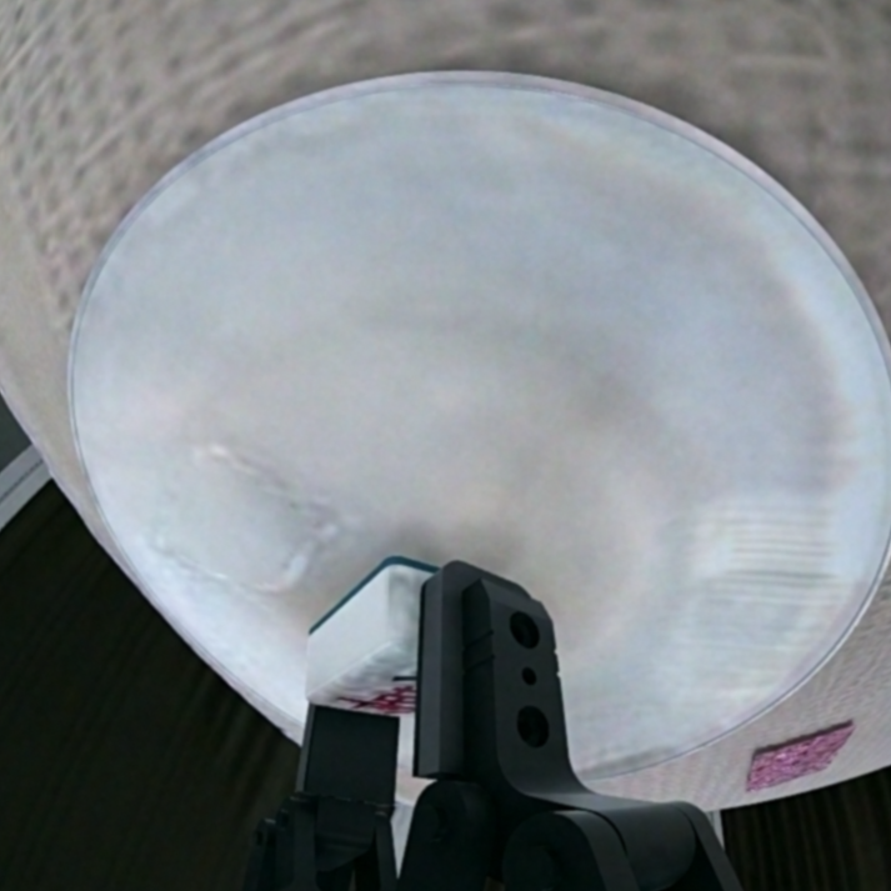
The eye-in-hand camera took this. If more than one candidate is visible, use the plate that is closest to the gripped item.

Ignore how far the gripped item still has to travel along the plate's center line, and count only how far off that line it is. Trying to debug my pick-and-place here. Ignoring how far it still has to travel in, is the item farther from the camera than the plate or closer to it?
Farther
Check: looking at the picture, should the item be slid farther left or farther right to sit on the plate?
Farther right
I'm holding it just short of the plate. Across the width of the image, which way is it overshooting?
To the left.
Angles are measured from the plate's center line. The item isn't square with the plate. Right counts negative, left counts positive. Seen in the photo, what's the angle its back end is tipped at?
-16°
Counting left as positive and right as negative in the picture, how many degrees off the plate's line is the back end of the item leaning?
-16°
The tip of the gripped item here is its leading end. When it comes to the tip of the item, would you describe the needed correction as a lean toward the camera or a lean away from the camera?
Away
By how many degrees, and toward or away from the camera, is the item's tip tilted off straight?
6 degrees, toward the camera.
